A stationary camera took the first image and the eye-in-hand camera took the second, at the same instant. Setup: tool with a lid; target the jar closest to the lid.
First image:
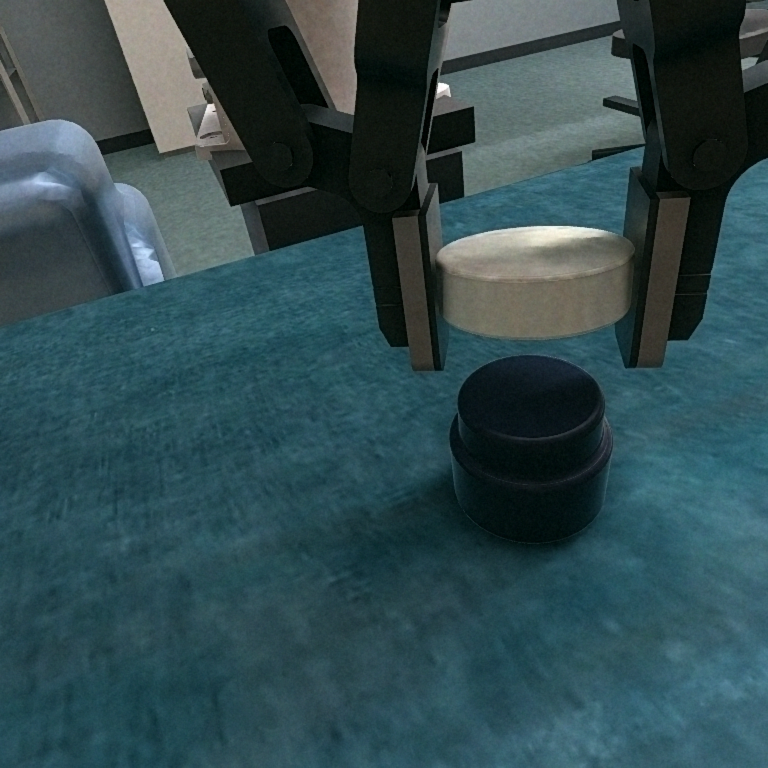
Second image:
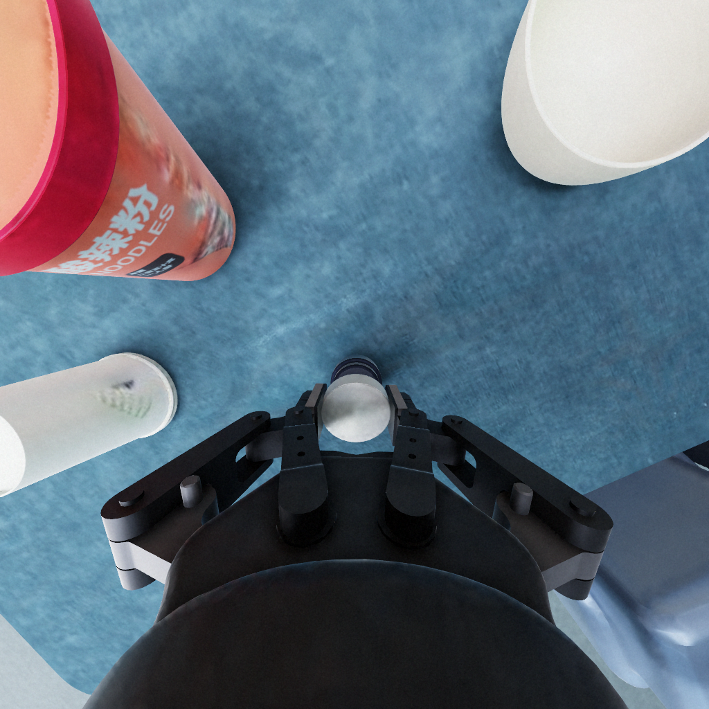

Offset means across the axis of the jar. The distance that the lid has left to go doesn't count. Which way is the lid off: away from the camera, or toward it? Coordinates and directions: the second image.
away
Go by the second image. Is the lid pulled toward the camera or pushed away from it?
pushed
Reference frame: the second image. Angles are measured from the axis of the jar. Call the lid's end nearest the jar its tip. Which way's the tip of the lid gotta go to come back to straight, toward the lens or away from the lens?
Away
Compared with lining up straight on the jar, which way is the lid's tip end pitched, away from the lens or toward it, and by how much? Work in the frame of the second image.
Toward the lens, 11°
